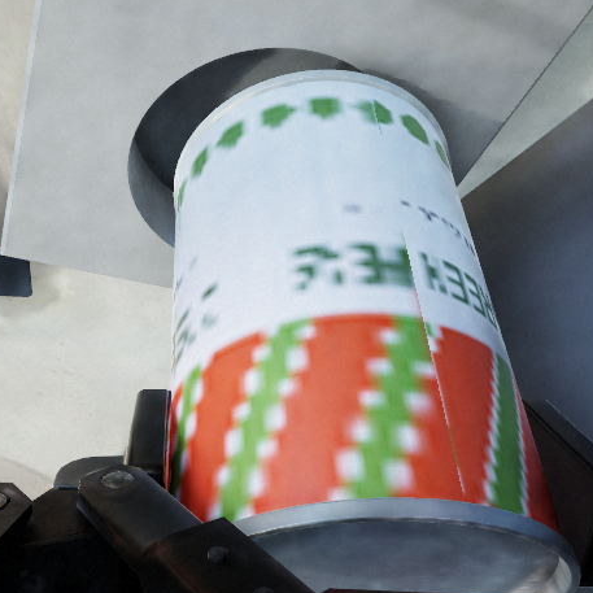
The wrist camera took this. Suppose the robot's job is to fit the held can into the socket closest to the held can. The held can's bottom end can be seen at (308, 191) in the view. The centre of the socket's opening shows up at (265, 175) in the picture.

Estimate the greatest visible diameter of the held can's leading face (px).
277
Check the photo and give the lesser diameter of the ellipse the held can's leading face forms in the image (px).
209
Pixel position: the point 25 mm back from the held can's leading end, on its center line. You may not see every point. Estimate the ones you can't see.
(316, 256)
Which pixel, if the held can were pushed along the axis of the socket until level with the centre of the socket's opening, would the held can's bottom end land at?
(307, 183)
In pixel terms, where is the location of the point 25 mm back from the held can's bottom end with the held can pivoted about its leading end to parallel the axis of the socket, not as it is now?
(319, 256)
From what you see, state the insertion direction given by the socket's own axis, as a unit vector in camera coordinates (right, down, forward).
[-0.01, -0.80, 0.61]
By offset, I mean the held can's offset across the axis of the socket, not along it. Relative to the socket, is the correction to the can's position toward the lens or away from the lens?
Toward the lens
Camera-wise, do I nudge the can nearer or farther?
nearer
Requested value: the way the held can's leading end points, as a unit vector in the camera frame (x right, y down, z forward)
[0.01, -0.80, 0.60]
